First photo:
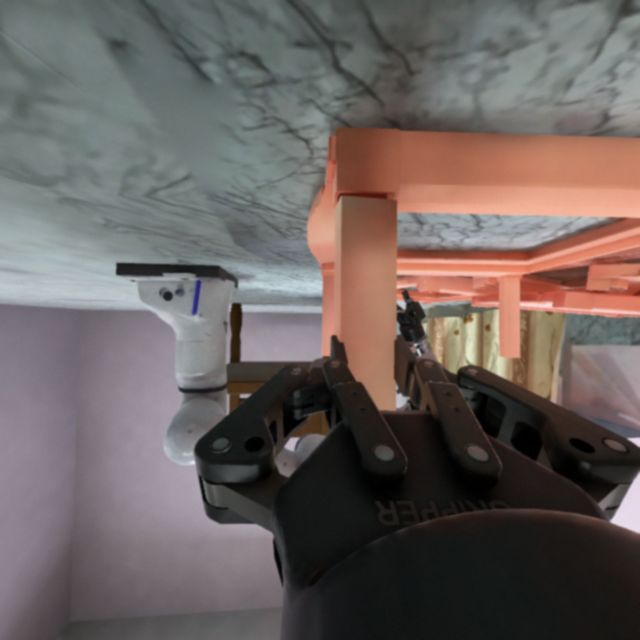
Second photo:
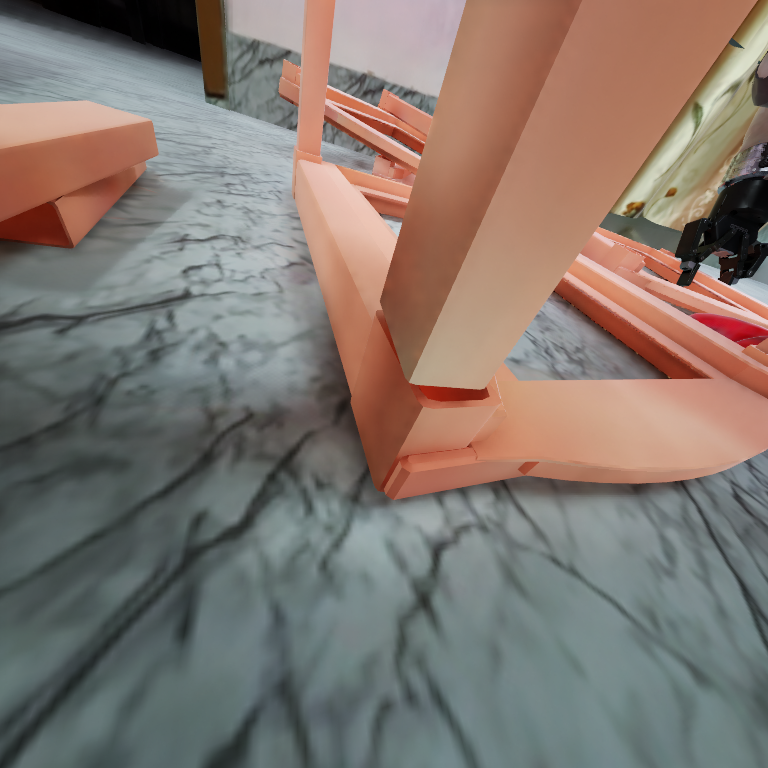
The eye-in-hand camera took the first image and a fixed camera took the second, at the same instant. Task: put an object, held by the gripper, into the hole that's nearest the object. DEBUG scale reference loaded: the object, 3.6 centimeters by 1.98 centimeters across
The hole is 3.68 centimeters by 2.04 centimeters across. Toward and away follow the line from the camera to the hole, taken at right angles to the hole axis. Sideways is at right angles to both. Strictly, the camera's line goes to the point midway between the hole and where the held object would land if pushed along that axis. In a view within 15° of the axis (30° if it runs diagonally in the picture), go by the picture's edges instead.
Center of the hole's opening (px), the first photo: (364, 200)
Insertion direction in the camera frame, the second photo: [-0.27, 0.71, 0.65]
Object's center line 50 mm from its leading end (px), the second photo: (548, 63)
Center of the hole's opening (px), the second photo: (432, 352)

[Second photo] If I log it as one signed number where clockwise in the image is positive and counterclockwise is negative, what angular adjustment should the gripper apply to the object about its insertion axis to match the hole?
-7°

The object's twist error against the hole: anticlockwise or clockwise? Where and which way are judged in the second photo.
The twist error is clockwise.
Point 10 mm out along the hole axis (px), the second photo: (447, 321)
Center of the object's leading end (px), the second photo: (426, 338)
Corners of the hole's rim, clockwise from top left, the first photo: (338, 192), (397, 193), (388, 208), (335, 207)
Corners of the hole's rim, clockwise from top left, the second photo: (380, 313), (436, 318), (495, 399), (425, 403)
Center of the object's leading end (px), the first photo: (365, 205)

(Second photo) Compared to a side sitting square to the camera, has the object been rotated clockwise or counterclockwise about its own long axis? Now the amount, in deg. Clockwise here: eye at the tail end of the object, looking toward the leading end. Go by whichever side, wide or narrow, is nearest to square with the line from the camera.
Counterclockwise, 30 degrees
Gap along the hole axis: 5.0 mm
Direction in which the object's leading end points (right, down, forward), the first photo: [0.01, -1.00, 0.02]

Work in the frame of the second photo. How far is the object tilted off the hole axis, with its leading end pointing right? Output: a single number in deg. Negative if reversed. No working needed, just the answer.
0

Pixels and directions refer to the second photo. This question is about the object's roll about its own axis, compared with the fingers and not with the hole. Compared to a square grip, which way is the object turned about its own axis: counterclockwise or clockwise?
Clockwise
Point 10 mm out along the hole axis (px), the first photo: (364, 215)
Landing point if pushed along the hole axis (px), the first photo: (365, 197)

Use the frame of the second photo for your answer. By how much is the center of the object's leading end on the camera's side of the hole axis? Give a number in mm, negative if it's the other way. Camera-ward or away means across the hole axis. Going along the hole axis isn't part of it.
3.1

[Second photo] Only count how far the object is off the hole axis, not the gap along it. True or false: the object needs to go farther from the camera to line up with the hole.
True
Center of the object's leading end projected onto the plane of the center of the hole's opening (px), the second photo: (419, 353)

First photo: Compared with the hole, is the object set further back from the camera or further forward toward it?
Further forward

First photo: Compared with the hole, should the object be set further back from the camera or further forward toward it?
Further back
